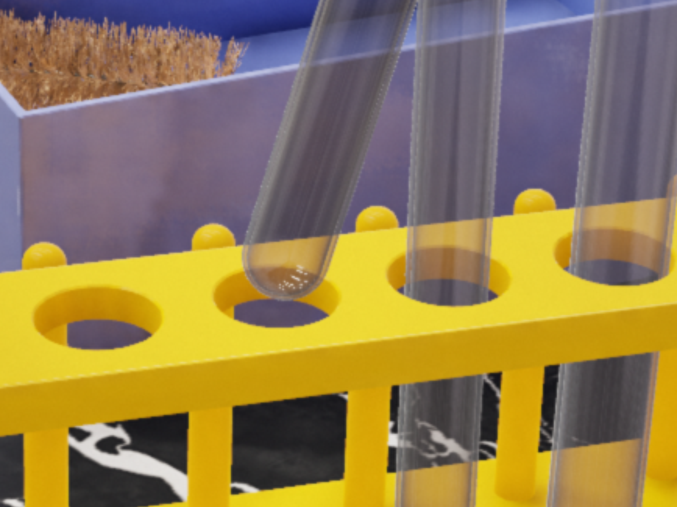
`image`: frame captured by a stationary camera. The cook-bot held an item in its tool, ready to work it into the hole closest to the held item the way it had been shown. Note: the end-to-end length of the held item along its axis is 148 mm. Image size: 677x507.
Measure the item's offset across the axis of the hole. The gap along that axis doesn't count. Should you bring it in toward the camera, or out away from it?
Out away from it
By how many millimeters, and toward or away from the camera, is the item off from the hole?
9.0 mm toward the camera.
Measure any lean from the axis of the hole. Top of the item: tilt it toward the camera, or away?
Away
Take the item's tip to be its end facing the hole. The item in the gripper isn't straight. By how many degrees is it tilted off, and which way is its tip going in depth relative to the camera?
6°, tip away from the camera
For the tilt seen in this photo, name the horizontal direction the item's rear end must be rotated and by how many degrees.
Left, 13°
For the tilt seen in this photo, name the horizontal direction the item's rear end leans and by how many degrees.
Right, 13°
